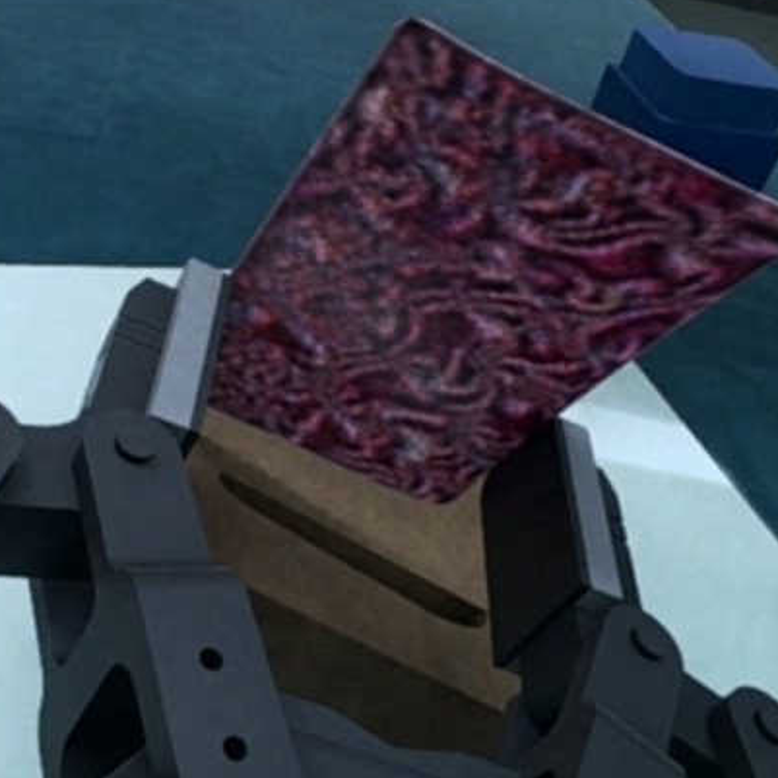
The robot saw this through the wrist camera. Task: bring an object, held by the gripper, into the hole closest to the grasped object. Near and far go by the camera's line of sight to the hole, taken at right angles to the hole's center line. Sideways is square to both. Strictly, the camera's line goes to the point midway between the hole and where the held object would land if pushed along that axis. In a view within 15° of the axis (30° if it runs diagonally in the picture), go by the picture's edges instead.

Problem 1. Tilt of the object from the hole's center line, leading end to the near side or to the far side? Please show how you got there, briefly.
If it were straight, the object would be seen about 47° from end-on
It's seen about 35° from end-on
Its back end leans 47 - 35 = 12° to the near side, so its leading end points to the far side
Answer: Far side
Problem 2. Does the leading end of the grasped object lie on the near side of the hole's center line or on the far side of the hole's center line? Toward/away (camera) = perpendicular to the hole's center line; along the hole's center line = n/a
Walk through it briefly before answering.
Leading end at (308, 449), hole at (358, 559)
Gap along the axis ≈ 8.0 mm
Pushed straight in, it lands at (283, 470)
Its miss has a component of 6.6 px to the near side
Scale that way ≈ 3.87 px/mm
Offset = 6.6 / 3.87 = 1.7 mm
Answer: Near side
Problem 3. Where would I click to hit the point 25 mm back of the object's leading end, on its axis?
(373, 384)
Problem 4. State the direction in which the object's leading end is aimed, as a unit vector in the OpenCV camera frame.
[-0.39, 0.46, 0.80]
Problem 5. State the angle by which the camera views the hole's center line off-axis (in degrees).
46
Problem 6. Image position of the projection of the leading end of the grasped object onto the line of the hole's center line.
(385, 541)
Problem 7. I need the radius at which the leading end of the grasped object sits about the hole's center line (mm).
20.9
